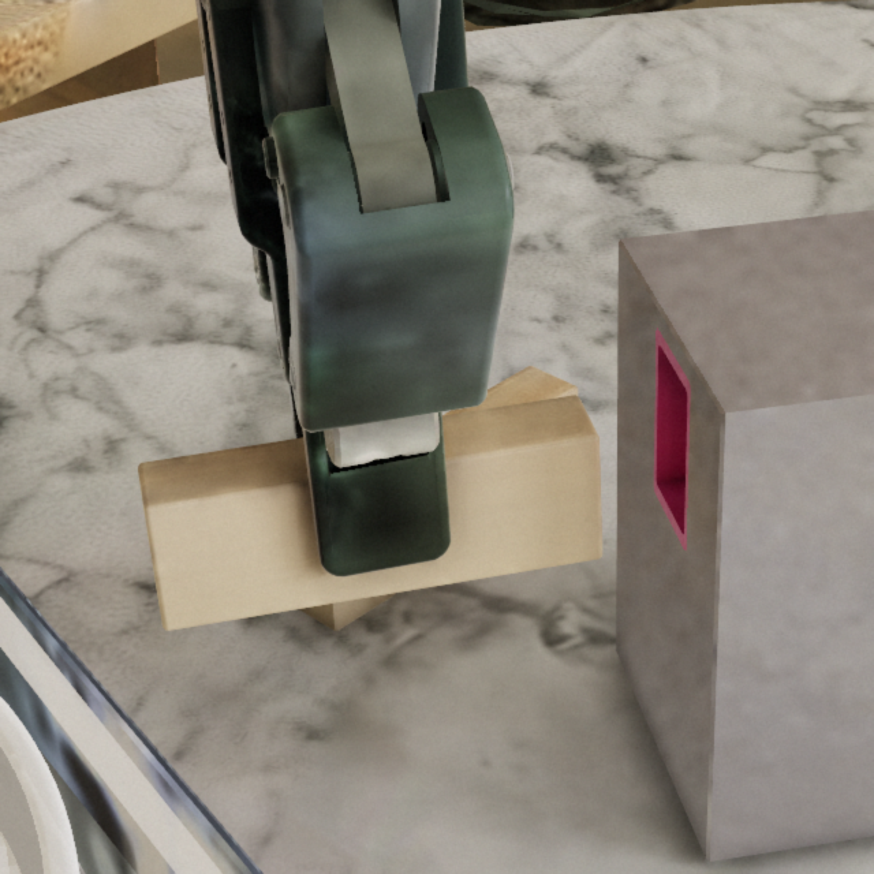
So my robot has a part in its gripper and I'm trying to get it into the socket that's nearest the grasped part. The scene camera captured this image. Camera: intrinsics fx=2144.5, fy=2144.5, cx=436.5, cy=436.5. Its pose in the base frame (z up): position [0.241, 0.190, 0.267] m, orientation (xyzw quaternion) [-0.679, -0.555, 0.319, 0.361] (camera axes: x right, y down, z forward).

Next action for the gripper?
Shift the part 4.4 mm up in the image and 2.9 mm toward the camera. Then guide it straight in.

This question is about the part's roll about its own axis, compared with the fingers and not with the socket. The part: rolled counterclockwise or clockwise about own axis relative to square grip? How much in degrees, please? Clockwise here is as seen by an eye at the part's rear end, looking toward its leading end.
1 degree counterclockwise

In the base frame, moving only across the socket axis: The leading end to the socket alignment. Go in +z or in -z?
+z

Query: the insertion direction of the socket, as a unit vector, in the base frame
[0.00, 1.00, 0.00]

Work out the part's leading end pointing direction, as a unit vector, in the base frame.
[-0.01, 1.00, 0.03]

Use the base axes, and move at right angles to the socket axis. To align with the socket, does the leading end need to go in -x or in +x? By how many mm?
0.1 mm -x
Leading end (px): x=591, y=476
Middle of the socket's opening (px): x=671, y=439
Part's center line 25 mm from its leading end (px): x=446, y=499
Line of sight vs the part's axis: 78 degrees
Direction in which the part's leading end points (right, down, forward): [0.98, -0.15, 0.13]
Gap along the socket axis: 13.8 mm
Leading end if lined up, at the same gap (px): x=591, y=449
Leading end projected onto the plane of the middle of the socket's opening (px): x=670, y=466
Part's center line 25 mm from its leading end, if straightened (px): x=446, y=495
